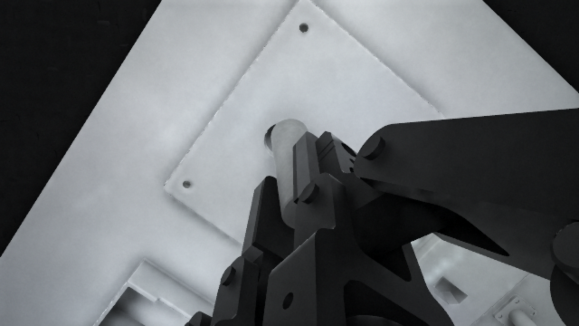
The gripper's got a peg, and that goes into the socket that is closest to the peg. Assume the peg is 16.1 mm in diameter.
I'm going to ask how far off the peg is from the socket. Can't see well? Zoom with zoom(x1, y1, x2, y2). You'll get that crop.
zoom(240, 60, 350, 170)
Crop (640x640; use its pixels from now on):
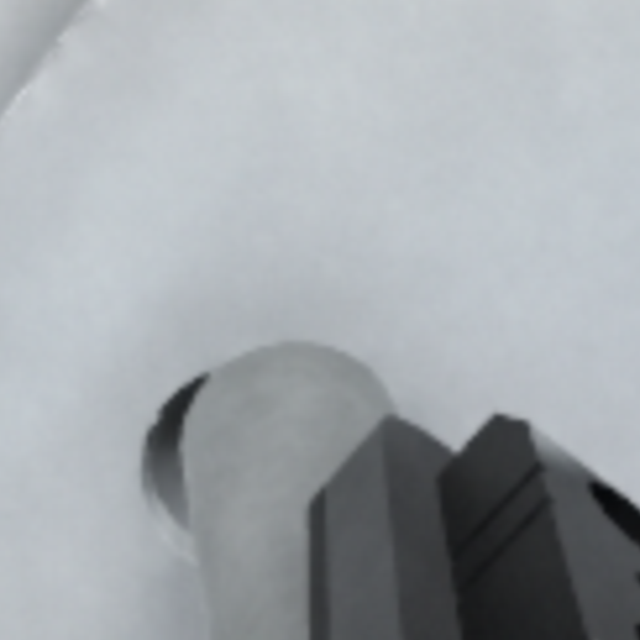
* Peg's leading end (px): [289, 438]
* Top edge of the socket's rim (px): [248, 367]
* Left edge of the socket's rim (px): [141, 473]
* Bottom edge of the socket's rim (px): [249, 577]
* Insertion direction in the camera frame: [0.01, -0.26, 0.96]
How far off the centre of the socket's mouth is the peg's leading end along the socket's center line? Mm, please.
Unclear from nearly end-on: probably 7 to 24 mm. A look from the side would help.
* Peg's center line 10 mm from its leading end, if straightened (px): [287, 464]
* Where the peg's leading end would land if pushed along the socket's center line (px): [291, 408]
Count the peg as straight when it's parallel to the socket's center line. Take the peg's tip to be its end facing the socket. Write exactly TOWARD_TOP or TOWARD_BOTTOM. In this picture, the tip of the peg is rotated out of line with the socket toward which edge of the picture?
TOWARD_TOP
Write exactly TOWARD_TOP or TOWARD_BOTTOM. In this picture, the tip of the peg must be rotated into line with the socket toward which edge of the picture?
TOWARD_BOTTOM
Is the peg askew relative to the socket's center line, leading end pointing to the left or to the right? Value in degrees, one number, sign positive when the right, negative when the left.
-7
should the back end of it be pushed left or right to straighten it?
left
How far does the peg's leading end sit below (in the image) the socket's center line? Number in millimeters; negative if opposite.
-5.3
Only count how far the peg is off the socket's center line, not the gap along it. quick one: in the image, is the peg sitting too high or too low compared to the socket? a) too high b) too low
a
